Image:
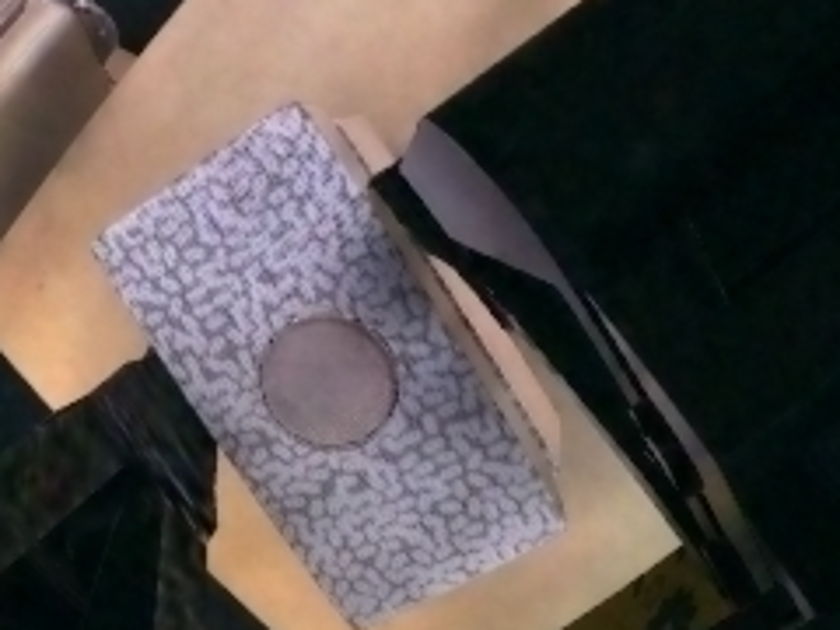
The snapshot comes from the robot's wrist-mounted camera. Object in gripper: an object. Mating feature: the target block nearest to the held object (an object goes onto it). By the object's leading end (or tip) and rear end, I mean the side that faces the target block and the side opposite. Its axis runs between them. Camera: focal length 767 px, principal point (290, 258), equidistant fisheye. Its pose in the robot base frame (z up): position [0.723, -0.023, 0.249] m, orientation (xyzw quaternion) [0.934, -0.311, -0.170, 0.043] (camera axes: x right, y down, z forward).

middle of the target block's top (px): (363, 357)
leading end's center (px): (347, 351)
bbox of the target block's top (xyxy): [162, 111, 569, 564]
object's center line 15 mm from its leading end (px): (335, 380)
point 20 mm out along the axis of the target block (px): (335, 400)
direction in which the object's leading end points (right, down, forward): [0.19, -0.15, 0.97]
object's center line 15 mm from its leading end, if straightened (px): (324, 383)
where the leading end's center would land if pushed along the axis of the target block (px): (355, 341)
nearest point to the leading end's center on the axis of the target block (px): (357, 367)

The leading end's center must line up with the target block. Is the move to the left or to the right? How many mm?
2 mm right

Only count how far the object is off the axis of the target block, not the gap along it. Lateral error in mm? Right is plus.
-2 mm

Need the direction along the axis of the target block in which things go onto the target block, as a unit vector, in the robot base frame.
[0.00, 0.00, -1.00]

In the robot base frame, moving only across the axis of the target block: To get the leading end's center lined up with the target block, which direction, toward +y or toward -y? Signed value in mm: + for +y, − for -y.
-3

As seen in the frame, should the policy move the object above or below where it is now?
Below

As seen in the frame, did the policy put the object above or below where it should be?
Above

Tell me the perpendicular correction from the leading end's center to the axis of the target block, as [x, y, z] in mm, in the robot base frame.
[-0.4, -3.0, 0.0]

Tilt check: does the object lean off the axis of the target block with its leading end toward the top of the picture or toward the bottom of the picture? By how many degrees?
2° down

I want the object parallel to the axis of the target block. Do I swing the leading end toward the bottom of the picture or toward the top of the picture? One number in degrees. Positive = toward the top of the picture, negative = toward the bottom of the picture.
2

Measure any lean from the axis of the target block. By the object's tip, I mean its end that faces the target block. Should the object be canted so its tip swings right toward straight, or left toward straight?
Right

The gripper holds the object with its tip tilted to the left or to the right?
The tip is tilted to the left.

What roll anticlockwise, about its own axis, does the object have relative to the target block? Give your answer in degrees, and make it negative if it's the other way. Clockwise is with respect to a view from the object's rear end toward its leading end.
-1
